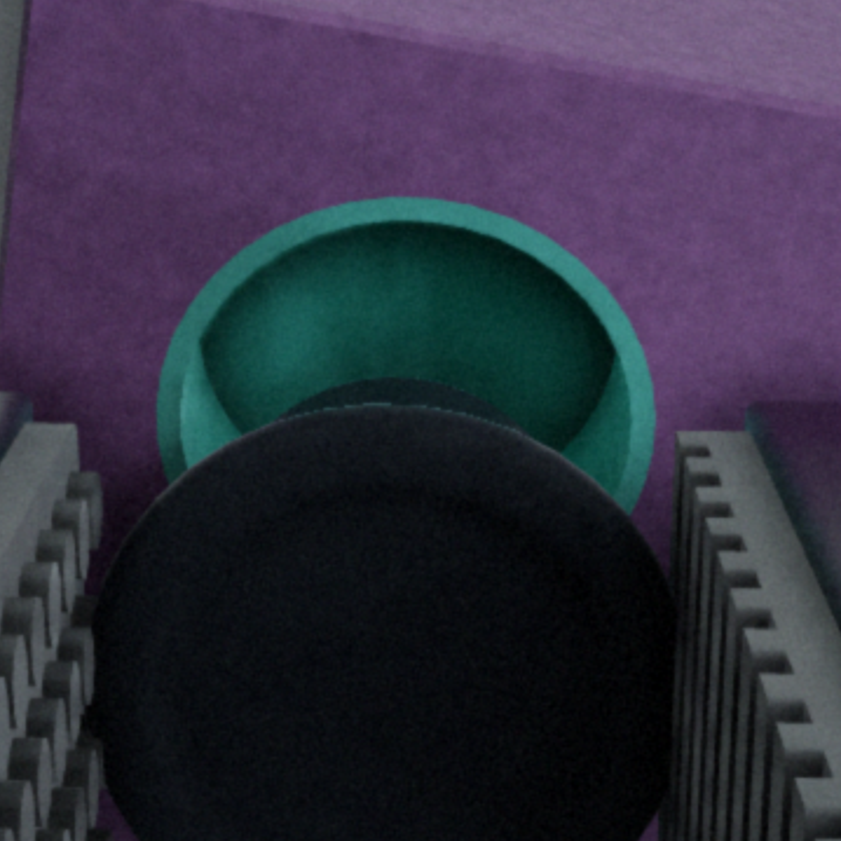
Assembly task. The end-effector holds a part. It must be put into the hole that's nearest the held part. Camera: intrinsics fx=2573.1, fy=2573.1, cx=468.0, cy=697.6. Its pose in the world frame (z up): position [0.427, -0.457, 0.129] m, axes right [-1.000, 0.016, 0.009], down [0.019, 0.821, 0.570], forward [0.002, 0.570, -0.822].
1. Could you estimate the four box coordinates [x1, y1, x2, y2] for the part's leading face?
[220, 372, 572, 696]

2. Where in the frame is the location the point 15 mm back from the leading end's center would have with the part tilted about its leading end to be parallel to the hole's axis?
(390, 727)

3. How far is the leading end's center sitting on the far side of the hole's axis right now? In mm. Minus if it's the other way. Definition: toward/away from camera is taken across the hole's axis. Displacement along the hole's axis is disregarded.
5

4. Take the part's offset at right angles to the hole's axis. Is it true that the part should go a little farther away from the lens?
No

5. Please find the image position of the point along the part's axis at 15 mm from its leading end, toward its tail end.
(387, 685)

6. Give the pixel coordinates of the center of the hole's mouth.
(406, 429)

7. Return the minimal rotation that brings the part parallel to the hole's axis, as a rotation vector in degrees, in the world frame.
[-8, 0, 0]

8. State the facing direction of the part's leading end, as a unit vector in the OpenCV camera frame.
[0.00, -0.45, 0.89]

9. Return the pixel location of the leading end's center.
(396, 539)

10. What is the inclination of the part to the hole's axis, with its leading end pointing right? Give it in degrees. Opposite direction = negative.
1

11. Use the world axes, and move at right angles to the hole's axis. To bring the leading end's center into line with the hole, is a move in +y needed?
no

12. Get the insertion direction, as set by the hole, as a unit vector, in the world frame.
[0.00, 0.00, -1.00]

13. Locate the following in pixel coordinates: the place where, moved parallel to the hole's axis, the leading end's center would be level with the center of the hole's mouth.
(396, 517)

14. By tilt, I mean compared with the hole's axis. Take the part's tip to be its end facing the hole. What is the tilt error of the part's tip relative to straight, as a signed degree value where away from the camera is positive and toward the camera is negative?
+8°

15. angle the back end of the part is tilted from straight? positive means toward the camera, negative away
+8°
